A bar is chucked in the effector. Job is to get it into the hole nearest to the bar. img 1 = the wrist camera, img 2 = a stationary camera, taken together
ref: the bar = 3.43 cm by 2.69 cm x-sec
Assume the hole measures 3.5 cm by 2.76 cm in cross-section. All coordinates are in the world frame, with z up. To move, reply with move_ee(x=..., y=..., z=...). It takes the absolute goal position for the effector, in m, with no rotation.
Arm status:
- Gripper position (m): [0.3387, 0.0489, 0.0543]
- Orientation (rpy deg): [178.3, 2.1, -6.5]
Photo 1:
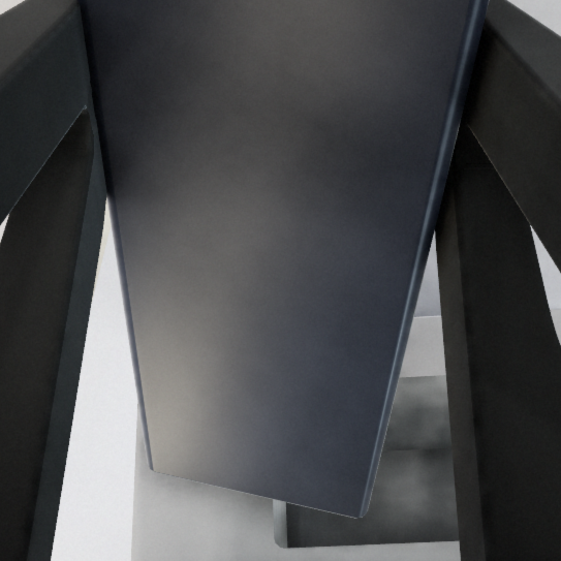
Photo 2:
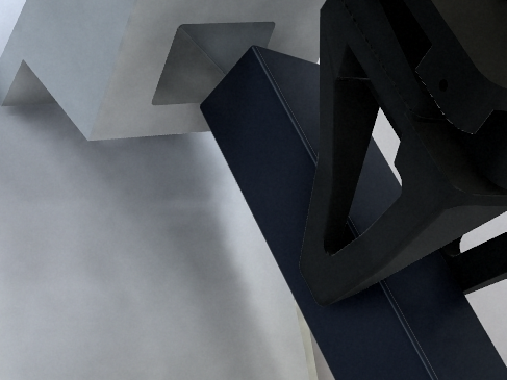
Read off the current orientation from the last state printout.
[178.3, 2.1, -6.5]
